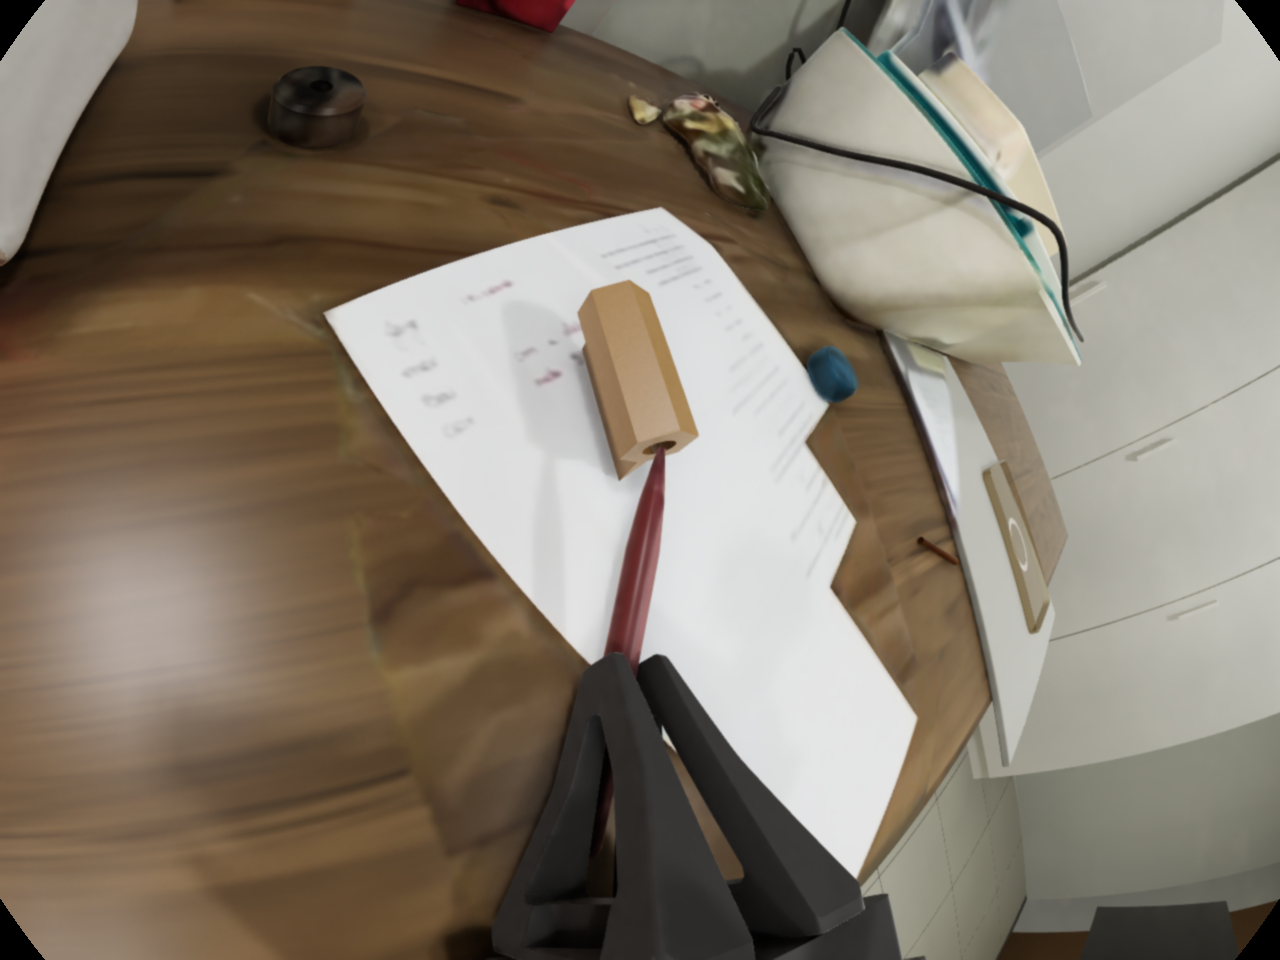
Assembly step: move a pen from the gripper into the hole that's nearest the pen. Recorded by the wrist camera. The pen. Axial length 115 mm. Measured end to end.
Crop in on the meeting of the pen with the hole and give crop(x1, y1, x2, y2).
crop(570, 390, 760, 580)
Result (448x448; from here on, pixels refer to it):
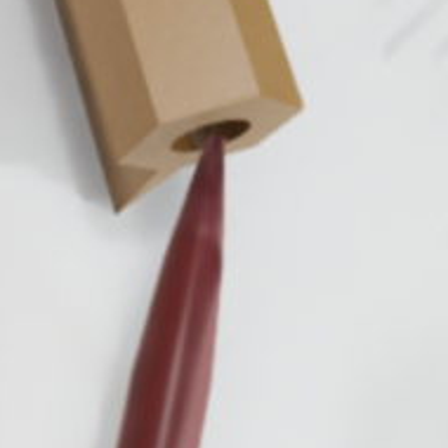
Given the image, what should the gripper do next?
Swing the pen's tail end 26° to the right and 6° further from the camera, pivoting on its leading end. Shift the pen 0.9 mm to the left and 6.0 mm further from the camera. Then push it straight in.
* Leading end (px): (217, 132)
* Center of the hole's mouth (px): (210, 136)
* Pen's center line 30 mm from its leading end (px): (170, 380)
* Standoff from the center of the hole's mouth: 1.6 mm
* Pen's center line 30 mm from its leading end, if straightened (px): (292, 375)
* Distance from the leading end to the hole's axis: 6.1 mm
